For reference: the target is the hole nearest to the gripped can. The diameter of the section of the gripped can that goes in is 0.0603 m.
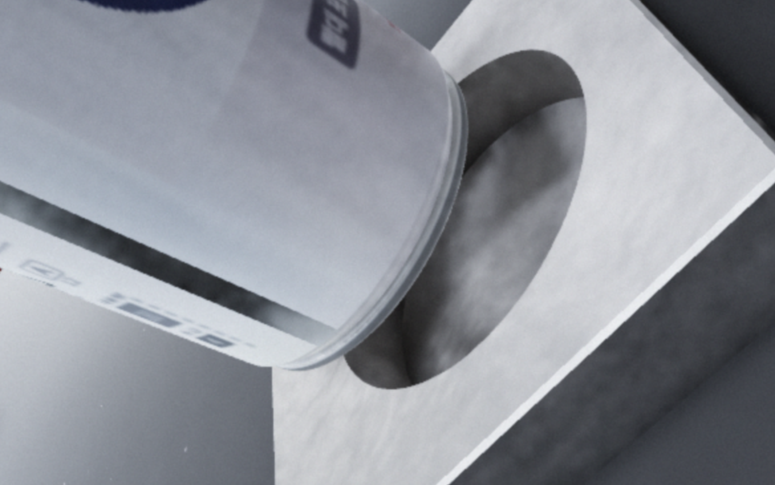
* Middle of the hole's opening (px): [446, 212]
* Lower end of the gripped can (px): [353, 213]
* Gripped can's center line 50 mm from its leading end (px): [64, 53]
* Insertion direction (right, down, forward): [0.73, 0.41, 0.55]
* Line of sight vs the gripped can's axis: 63°
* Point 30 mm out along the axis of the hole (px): [298, 123]
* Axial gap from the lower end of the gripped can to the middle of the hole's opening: 11.4 mm
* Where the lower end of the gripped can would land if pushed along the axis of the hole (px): [404, 241]
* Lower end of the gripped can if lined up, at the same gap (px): [394, 181]
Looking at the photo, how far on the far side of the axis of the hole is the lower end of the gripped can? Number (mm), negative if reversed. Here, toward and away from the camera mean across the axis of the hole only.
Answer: 8.3
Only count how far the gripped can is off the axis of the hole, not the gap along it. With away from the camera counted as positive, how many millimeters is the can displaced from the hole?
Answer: 8.3 mm
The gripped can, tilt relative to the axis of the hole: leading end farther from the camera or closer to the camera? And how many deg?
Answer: Farther, 4°
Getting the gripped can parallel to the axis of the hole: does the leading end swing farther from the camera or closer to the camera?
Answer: Closer
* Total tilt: 4°
